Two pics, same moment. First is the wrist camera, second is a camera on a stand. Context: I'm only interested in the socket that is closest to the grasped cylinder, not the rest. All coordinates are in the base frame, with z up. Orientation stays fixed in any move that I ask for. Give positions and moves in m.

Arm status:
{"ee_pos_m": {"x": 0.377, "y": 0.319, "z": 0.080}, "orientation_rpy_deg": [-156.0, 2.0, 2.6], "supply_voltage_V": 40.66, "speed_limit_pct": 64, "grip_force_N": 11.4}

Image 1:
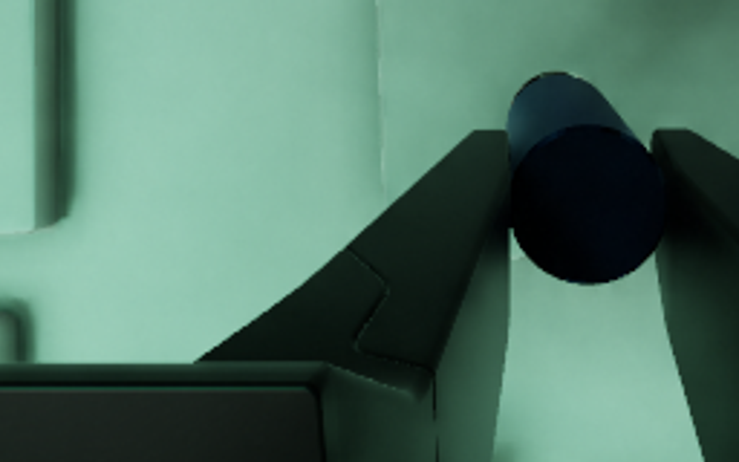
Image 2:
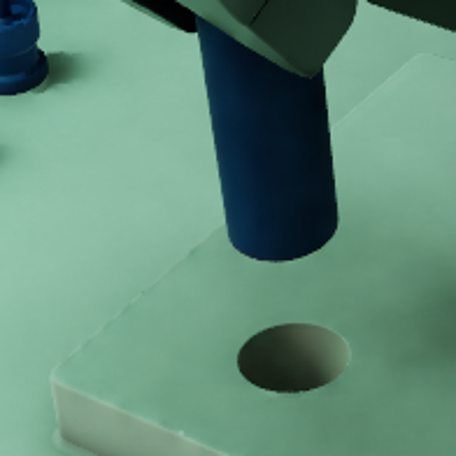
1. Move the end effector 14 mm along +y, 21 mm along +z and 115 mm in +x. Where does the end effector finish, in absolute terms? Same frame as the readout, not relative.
{"x": 0.492, "y": 0.333, "z": 0.101}
